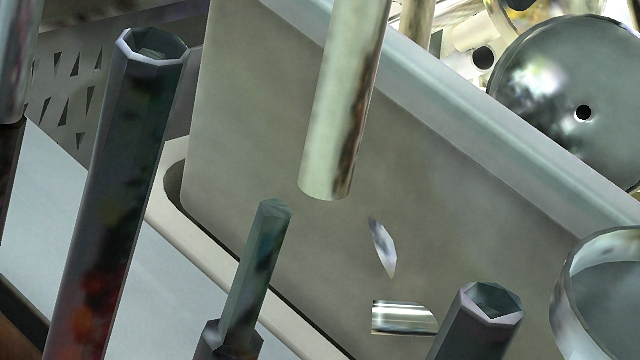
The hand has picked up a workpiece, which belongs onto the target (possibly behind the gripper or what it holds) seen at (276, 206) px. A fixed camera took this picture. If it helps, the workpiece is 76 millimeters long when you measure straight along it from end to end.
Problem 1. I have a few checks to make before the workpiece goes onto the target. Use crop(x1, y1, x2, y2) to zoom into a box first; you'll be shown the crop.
crop(210, 60, 420, 270)
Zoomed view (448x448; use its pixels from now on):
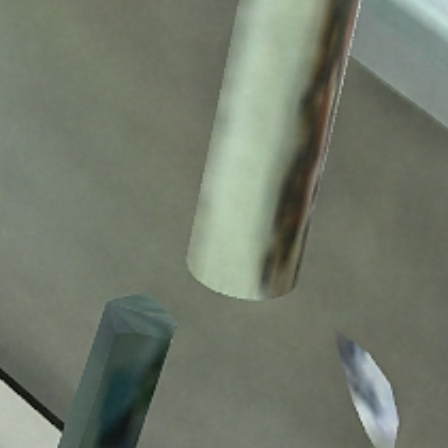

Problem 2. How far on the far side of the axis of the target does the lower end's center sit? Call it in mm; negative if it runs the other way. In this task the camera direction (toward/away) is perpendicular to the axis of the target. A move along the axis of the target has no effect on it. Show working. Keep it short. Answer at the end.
Lower end at [242, 268], target at [141, 312]
Gap along the axis ≈ 10.7 mm
Pushed straight on, it lands at [218, 347]
Its miss has a component of 10.8 px closer to the camera
Scale that way ≈ 4.98 px/mm
Offset = 10.8 / 4.98 = 2.2 mm
So: -2.2

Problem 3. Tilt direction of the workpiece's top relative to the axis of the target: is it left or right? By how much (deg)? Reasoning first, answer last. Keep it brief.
Lower end at [242, 268]
30 mm back along its center line: [294, 26]
If it were straight, that would be at [315, 35]
The difference has a component of 23.0 px left
At about 9.61 px/mm, that's 23.0 / 9.61 = 2.4 mm
Its top leans asin(2.4 / 30) = 5° that way, so its lower end points right
So: 5° left

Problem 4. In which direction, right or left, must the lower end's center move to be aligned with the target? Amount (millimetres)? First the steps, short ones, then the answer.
Lower end at [242, 268], target at [141, 312]
Gap along the axis ≈ 10.7 mm
Pushed straight on, it lands at [218, 347]
Its miss has a component of 83.6 px right
Scale that way ≈ 9.06 px/mm
Offset = 83.6 / 9.06 = 9.2 mm
So: 9.2 mm left
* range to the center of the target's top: 39.2 cm
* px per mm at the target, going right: 9.0
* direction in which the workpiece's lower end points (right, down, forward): [-0.18, 0.84, 0.51]
